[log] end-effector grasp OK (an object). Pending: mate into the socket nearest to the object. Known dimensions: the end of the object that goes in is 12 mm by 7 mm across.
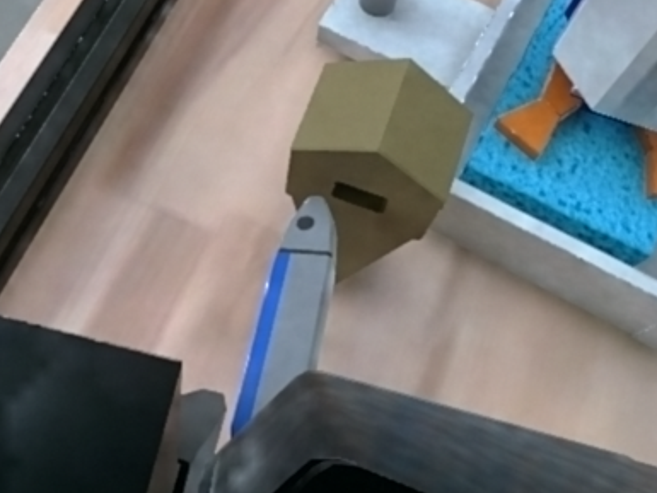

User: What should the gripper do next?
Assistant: Tilt the object's tail end 7 deg to the left and 11 deg further from the camera, pivoting on its leading end. Turn it 17 deg clockwise, as seen from its tail end. Shift the object 8.0 mm to the right and 1.5 mm further from the camera. Then push it straight in.
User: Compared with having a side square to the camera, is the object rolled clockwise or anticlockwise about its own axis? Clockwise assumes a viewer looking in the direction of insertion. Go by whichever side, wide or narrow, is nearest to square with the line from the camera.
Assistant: Anticlockwise
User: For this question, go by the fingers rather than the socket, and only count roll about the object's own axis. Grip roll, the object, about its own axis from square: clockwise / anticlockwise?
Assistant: Anticlockwise
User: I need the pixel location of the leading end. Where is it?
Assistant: (318, 204)
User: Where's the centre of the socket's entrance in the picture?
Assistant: (359, 197)
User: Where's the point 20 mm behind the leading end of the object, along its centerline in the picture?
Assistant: (301, 279)
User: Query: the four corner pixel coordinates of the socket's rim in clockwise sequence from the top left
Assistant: (335, 180), (390, 199), (382, 214), (330, 196)
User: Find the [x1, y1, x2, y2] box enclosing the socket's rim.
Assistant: [330, 180, 390, 214]
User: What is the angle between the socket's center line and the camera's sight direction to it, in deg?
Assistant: 61 deg
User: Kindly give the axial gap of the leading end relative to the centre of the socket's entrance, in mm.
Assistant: 5.9 mm
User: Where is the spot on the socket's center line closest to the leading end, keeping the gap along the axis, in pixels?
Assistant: (351, 220)
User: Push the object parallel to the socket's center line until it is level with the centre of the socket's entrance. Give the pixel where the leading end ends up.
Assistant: (327, 182)
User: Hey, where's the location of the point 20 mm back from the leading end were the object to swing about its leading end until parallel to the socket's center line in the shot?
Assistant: (288, 284)
